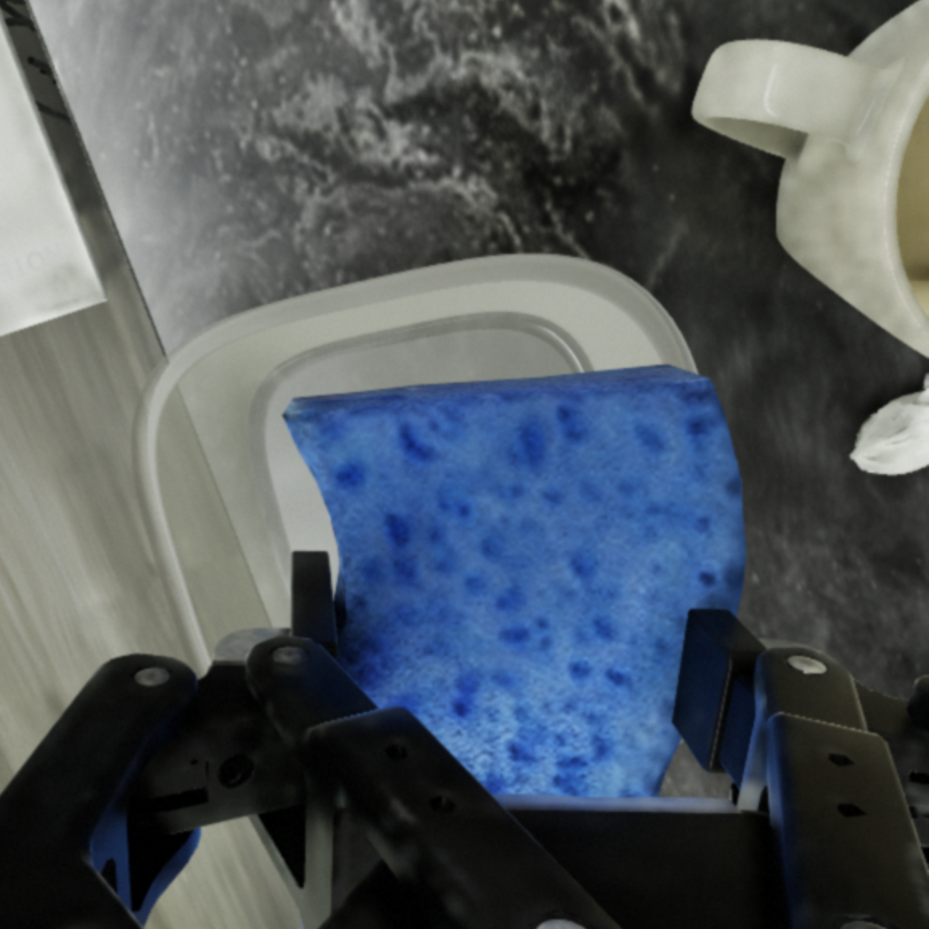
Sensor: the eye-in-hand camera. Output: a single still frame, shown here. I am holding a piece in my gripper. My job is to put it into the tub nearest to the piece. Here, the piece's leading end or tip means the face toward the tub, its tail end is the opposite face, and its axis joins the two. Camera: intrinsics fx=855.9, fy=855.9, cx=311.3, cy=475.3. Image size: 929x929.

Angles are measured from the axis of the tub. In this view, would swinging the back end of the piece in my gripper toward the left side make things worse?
No
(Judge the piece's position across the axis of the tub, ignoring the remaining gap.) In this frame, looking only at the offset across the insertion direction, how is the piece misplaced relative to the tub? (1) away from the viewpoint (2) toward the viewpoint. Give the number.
2
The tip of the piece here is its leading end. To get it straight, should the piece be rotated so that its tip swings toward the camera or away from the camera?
Toward the camera
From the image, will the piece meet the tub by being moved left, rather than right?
Yes
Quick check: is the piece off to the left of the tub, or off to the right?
It's off to the right.
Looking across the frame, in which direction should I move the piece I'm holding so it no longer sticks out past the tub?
To the left.
